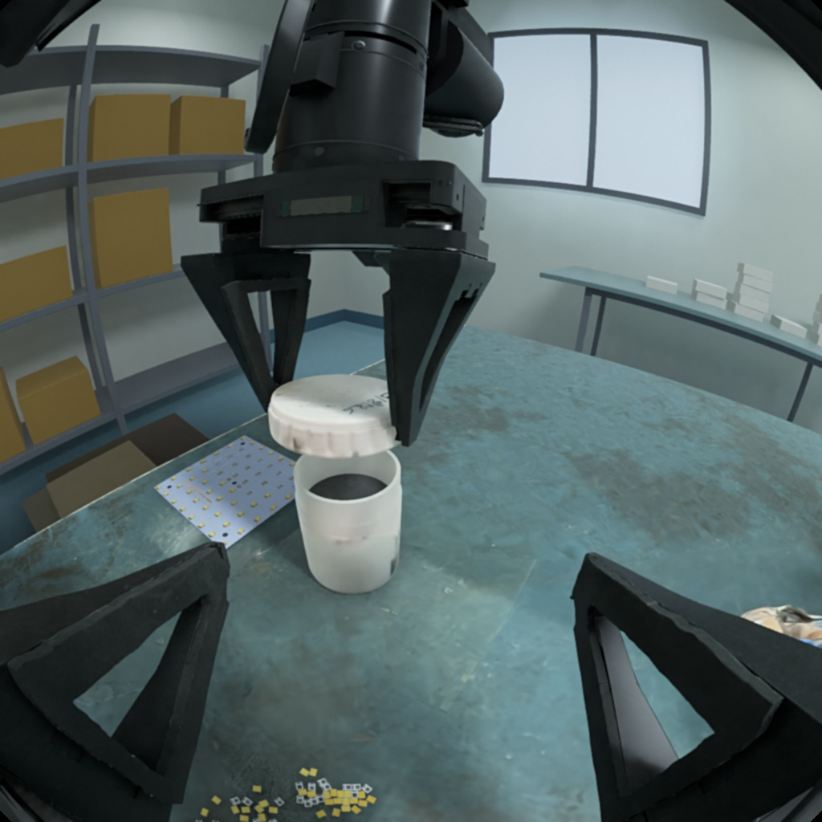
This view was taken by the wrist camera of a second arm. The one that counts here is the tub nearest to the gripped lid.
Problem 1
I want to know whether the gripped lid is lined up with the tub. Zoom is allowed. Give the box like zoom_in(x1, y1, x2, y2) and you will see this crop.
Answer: zoom_in(250, 370, 460, 580)
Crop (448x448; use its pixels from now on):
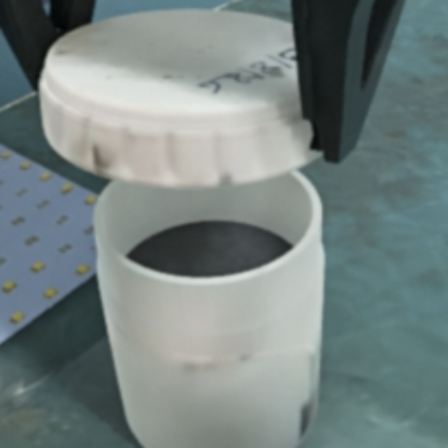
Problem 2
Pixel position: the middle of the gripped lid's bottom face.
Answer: (192, 119)
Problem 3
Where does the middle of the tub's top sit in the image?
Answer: (206, 208)
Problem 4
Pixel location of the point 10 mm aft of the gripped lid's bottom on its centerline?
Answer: (191, 75)
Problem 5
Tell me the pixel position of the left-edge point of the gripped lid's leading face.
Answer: (45, 121)
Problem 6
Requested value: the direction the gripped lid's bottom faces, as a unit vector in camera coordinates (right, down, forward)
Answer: [-0.06, 0.93, 0.37]
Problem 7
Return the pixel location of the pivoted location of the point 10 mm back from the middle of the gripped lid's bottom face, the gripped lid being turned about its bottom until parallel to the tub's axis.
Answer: (189, 77)
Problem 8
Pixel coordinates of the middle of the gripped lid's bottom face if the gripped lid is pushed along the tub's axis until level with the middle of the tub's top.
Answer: (198, 219)
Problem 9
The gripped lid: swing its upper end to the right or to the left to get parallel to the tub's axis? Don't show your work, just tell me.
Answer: left
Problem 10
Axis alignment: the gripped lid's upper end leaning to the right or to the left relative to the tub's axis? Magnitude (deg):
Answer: 3 deg right
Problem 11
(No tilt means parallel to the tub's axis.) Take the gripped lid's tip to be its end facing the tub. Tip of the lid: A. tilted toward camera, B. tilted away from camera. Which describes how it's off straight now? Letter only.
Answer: A
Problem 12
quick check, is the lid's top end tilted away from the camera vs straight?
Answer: yes
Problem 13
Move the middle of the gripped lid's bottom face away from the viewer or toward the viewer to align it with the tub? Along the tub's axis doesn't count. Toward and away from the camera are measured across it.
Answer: away
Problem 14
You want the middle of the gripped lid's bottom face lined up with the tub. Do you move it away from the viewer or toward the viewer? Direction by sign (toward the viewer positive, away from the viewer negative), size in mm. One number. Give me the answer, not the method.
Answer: -4.0
